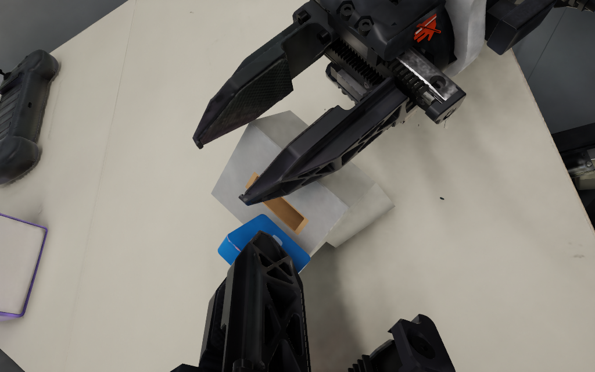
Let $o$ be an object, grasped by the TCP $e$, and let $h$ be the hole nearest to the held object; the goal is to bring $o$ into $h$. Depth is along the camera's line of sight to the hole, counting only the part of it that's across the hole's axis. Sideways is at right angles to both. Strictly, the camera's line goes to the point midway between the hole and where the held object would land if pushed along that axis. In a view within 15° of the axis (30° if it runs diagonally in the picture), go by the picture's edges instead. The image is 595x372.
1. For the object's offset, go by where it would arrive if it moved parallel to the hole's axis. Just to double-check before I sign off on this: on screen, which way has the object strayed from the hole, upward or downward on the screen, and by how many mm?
Downward, 17.0 mm
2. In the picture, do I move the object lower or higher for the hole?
Move it higher in the picture.
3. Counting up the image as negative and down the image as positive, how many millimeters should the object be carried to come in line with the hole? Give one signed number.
-17.0 mm
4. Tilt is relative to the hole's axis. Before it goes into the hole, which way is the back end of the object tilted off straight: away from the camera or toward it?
The back end is tilted 4.4° toward the camera.
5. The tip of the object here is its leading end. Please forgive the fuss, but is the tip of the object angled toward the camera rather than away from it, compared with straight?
No
